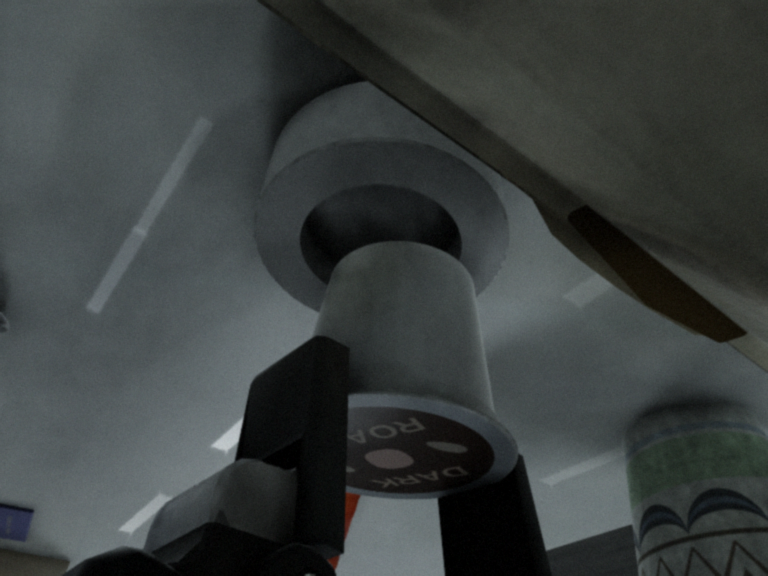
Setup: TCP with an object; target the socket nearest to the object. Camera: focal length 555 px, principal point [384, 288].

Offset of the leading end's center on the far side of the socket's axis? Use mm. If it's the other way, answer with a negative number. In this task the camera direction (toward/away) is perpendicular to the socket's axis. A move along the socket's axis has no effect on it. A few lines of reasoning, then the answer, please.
Leading end at [401, 290], socket at [380, 249]
Gap along the axis ≈ 4.0 mm
Pushed straight in, it lands at [401, 279]
Its miss has a component of 29.4 px further from the camera
Scale that way ≈ 2.77 px/mm
Offset = 29.4 / 2.77 = 10.6 mm
Answer: +10.6
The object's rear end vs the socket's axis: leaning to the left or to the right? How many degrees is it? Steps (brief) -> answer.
Leading end at [401, 290]
30 mm back along its center line: [394, 394]
If it were straight, that would be at [399, 391]
The difference has a component of 4.7 px to the left
At about 4.52 px/mm, that's 4.7 / 4.52 = 1.0 mm
Its rear end leans asin(1.0 / 30) = 2° that way, so its leading end points to the right
Answer: 2° left
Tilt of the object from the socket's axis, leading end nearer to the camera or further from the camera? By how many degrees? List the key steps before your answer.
If it were straight, the object would be seen about 48° from end-on
It's seen about 50° from end-on
Its rear end leans 50 - 48 = 2° further from the camera, so its leading end points nearer to the camera
Answer: 2° nearer
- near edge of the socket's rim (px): [381, 183]
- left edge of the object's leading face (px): [329, 285]
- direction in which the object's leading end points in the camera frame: [0.07, -0.76, 0.64]
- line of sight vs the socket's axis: 44°
